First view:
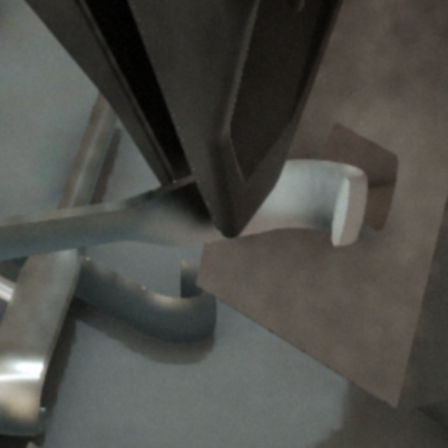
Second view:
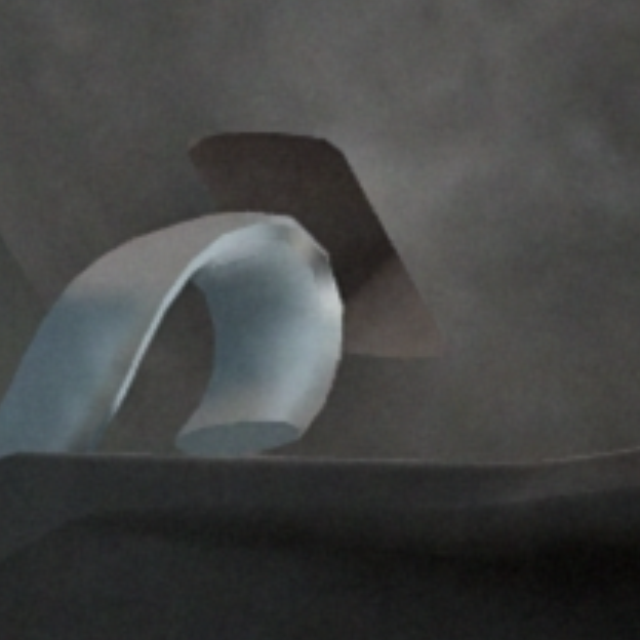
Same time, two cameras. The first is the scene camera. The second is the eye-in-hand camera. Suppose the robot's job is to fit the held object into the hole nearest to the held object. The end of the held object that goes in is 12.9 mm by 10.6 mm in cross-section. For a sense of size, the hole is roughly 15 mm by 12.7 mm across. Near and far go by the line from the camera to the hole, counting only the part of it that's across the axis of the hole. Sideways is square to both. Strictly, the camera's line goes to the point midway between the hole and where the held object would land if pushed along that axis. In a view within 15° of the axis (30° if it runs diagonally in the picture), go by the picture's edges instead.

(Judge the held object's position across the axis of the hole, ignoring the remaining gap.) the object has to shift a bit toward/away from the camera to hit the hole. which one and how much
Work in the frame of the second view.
toward, 3 mm

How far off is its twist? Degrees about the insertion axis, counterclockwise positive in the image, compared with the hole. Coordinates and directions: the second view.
+8

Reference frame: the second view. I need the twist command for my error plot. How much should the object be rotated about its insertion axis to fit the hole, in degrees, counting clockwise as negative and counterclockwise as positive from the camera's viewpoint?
-8°

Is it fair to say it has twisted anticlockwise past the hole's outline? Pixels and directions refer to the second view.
Yes

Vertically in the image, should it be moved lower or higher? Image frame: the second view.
Lower

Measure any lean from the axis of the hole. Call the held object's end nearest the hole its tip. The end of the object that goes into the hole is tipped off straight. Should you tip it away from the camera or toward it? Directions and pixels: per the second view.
toward

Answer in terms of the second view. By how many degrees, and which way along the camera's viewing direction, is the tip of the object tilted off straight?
2° away from the camera

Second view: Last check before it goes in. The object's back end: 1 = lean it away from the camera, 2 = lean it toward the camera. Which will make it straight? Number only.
1

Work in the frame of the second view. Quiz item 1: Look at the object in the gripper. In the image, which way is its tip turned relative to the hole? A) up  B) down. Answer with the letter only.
A

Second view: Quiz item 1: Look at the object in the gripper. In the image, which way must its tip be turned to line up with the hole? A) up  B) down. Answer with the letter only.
B

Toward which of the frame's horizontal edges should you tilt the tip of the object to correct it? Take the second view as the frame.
Toward the bottom edge
